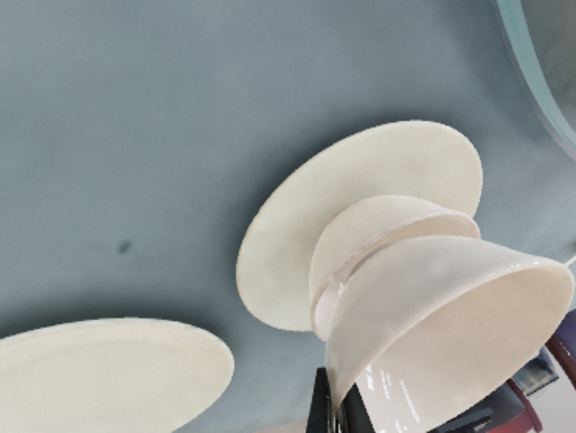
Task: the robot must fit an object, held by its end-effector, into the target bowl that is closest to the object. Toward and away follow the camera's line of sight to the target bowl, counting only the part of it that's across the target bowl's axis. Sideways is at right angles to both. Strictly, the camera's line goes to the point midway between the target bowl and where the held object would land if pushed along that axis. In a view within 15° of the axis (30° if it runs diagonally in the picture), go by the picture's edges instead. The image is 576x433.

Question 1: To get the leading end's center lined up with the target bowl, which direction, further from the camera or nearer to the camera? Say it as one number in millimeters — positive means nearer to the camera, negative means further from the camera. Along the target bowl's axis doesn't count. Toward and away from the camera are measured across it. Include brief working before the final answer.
Leading end at [386, 278], target bowl at [398, 288]
Gap along the axis ≈ 5.0 mm
Pushed straight in, it lands at [381, 271]
Its miss has a component of 23.2 px nearer to the camera
Scale that way ≈ 0.86 px/mm
Offset = 23.2 / 0.86 = 27.0 mm
So: -27.0
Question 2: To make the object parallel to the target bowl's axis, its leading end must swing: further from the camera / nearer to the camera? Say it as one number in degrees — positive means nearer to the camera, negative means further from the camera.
+6
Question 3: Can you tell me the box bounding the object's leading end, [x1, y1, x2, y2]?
[341, 238, 428, 313]
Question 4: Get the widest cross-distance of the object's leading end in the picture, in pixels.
99
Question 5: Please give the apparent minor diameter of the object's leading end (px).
57
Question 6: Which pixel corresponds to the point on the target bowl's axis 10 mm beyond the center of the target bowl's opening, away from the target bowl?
[408, 301]
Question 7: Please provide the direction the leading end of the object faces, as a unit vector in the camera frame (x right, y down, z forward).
[-0.38, -0.57, 0.73]
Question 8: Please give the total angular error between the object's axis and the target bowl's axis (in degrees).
6
